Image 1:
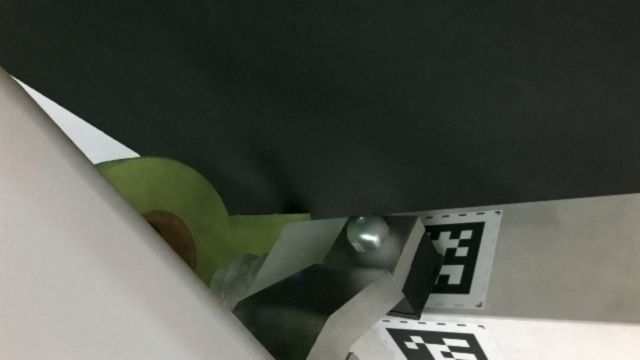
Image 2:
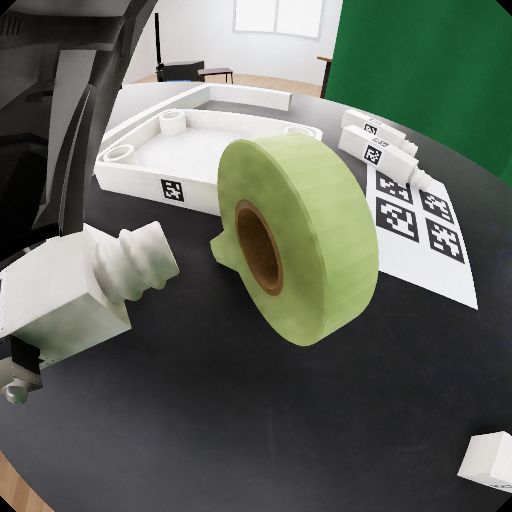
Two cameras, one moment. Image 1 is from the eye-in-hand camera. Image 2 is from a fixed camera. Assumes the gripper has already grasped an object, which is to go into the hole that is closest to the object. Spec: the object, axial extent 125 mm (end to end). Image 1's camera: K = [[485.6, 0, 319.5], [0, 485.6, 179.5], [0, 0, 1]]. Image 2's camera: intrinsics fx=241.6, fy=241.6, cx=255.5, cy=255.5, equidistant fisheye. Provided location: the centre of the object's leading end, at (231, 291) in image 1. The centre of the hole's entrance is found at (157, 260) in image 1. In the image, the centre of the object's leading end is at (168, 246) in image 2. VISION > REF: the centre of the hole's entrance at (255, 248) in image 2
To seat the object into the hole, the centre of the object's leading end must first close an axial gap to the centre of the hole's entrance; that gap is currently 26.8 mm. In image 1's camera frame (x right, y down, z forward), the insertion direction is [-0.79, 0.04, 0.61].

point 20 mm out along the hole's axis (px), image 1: (193, 263)
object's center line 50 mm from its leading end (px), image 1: (360, 295)
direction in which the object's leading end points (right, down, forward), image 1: [-0.80, 0.12, 0.59]
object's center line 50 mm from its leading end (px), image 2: (54, 302)
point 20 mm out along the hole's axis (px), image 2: (199, 269)
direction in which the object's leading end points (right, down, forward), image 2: [0.87, -0.41, 0.29]
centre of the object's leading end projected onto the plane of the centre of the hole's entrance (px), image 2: (238, 223)
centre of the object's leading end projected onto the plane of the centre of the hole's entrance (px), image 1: (181, 284)
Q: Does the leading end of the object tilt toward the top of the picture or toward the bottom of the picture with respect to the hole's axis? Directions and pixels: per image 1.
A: down
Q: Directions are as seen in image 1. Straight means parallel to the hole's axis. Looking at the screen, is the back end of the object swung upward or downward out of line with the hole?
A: upward
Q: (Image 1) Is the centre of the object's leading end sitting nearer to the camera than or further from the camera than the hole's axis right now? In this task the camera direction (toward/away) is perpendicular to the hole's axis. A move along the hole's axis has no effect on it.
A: further
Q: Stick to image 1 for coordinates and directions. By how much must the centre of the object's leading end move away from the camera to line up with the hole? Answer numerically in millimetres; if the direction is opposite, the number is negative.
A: -11.8
